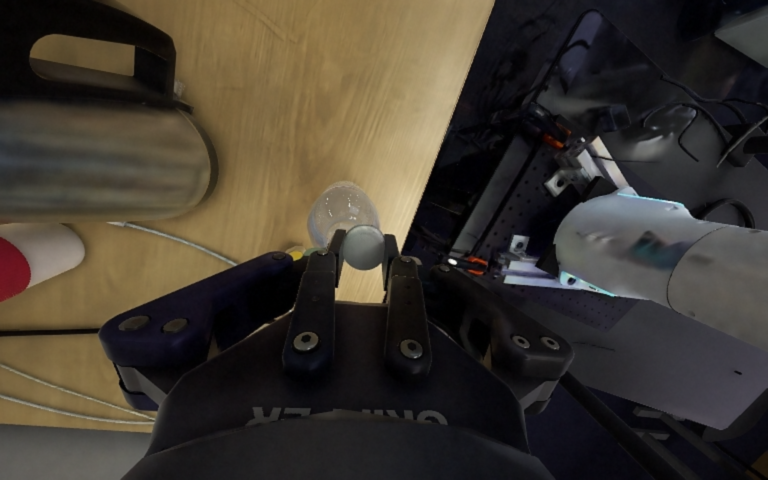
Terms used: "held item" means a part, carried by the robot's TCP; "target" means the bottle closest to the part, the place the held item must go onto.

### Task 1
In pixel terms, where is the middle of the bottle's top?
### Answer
(344, 242)
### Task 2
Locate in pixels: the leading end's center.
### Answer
(364, 244)
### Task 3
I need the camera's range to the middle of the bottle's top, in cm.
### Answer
16.3 cm
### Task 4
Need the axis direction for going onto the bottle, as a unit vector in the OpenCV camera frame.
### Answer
[-0.16, -0.29, 0.94]
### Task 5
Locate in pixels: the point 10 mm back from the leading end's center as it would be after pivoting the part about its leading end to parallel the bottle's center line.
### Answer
(365, 249)
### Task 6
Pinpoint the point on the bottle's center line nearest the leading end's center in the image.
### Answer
(344, 244)
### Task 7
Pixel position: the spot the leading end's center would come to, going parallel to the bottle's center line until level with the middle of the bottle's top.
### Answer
(363, 241)
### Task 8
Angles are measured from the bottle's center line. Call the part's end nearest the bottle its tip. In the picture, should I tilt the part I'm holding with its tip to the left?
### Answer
Yes
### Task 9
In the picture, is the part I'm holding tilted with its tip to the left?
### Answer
No
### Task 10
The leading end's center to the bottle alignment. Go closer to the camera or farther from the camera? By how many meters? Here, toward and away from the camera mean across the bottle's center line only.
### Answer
closer, 0.002 m
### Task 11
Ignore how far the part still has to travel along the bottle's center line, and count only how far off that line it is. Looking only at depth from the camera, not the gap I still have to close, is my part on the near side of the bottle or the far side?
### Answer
It's on the far side.
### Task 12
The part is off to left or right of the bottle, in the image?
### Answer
Right
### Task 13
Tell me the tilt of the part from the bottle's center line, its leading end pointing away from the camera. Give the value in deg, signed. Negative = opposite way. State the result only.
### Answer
-0.3
